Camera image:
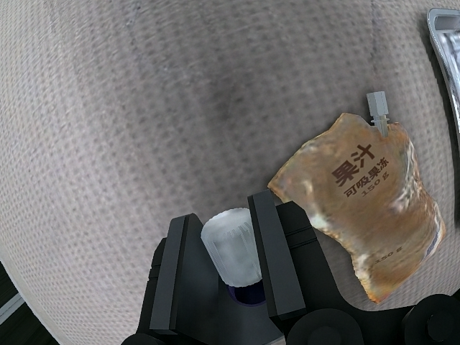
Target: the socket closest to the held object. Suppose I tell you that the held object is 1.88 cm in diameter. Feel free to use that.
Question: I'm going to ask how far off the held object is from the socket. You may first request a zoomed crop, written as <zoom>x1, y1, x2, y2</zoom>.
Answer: <zoom>200, 190, 320, 310</zoom>
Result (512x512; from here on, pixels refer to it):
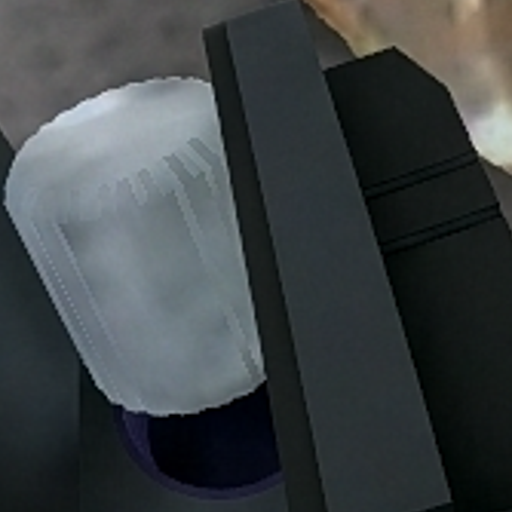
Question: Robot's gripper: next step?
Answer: Tilt the held object's back end 31° closer to the camera, pivoting on its leading end. Then guide it straight in.
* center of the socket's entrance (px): (223, 392)
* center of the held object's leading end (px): (202, 338)
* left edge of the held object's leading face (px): (95, 381)
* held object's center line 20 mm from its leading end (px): (116, 136)
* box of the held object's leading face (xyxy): [95, 267, 314, 420]
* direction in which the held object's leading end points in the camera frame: [0.35, 0.91, 0.21]
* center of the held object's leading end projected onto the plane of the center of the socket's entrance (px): (226, 391)
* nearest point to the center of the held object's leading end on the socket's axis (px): (198, 339)
